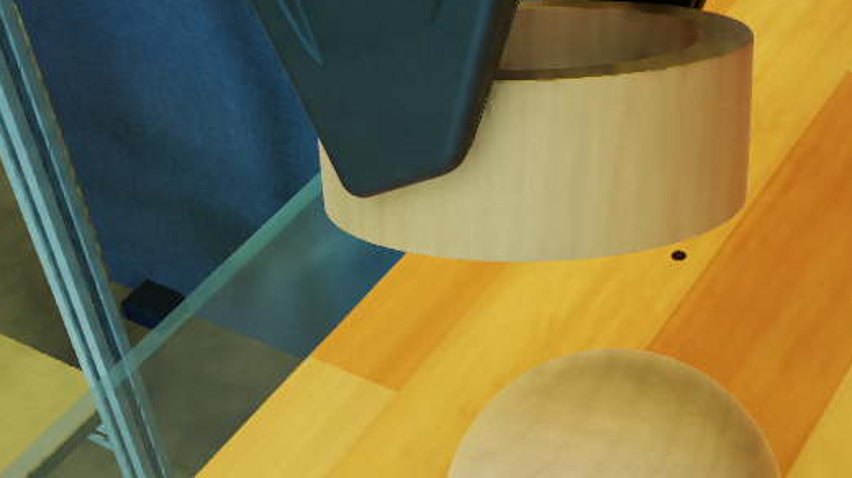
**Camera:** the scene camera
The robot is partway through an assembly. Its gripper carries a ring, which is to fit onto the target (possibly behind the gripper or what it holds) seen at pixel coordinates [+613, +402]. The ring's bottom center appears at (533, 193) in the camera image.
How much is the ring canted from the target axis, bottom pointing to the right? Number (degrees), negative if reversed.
-1
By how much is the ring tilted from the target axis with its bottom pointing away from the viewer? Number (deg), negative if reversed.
-22
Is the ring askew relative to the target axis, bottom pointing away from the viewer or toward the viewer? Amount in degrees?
22° toward
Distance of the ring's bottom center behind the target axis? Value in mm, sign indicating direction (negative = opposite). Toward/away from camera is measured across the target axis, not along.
4.1
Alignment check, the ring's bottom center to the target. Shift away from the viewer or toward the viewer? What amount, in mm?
4.1 mm toward
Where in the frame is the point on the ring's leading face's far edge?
(535, 141)
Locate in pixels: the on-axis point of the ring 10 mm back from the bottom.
(531, 92)
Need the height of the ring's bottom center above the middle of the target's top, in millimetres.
26.0
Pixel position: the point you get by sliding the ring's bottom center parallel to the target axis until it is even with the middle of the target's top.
(542, 377)
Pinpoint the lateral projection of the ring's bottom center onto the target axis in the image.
(613, 217)
